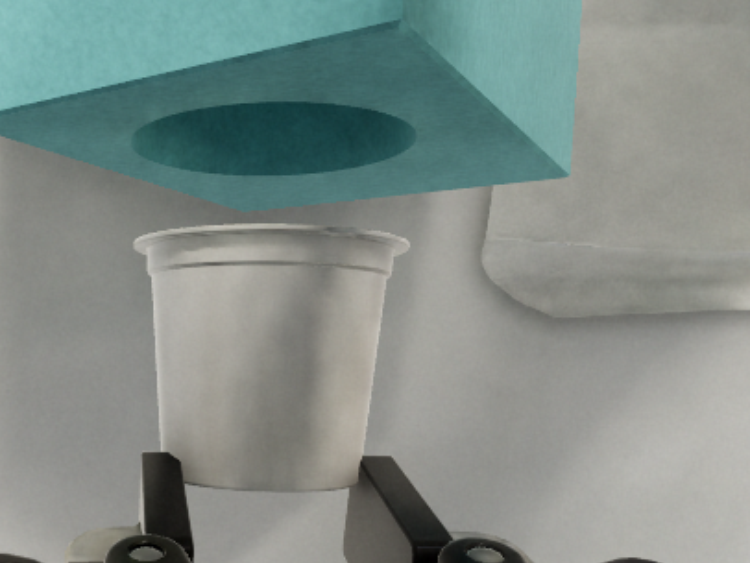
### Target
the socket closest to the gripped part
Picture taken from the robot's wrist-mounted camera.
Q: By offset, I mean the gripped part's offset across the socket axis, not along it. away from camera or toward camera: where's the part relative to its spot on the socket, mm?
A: toward camera, 6.8 mm
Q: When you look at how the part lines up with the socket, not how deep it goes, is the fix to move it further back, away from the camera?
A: Yes
